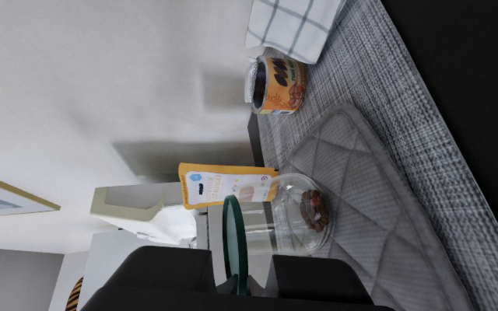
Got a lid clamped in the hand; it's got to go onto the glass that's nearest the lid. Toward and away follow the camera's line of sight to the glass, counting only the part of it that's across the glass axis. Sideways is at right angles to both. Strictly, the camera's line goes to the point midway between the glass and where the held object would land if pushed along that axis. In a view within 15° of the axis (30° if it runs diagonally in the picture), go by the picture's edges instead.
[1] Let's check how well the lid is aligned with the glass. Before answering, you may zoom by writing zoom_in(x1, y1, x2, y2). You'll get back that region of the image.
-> zoom_in(110, 101, 320, 311)
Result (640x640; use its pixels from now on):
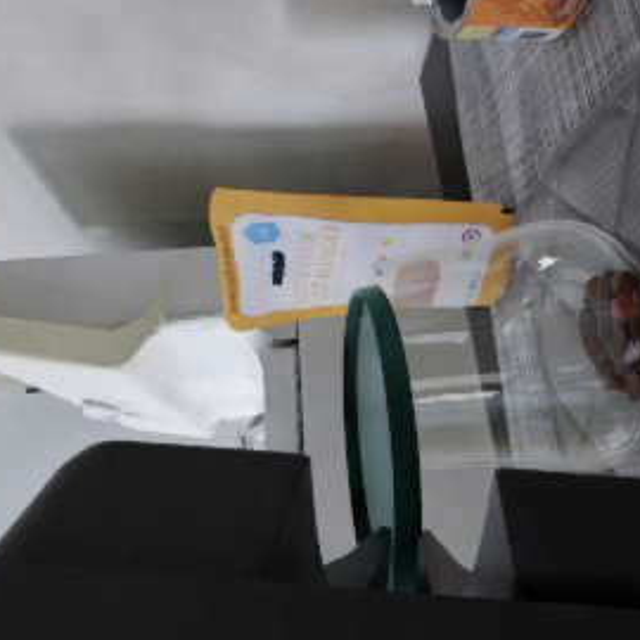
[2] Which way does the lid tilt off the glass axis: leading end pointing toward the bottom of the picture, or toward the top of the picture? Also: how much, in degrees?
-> down, 1°
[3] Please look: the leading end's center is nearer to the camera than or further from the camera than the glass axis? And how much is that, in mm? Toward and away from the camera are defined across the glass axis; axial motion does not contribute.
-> Unclear from this view: somewhere between 25.0 mm nearer and 5.0 mm nearer. A closer look or another angle would help.
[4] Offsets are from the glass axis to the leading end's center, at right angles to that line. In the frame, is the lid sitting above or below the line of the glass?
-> Below
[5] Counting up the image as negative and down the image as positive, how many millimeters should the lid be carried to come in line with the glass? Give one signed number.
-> -21.8 mm
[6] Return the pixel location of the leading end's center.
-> [382, 431]
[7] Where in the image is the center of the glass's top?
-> [380, 360]
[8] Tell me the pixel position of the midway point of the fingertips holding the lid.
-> [402, 544]
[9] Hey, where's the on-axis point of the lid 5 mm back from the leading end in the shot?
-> [367, 433]
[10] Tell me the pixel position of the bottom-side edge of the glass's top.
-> [391, 473]
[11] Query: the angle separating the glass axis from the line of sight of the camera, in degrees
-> 80°
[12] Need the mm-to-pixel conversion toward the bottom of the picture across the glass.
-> 3.0
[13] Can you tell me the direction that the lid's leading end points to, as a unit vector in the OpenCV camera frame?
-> [0.96, -0.01, 0.27]
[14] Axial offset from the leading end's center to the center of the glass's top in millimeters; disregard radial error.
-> 4.0 mm
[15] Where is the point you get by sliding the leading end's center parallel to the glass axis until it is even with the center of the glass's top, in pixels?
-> [395, 429]
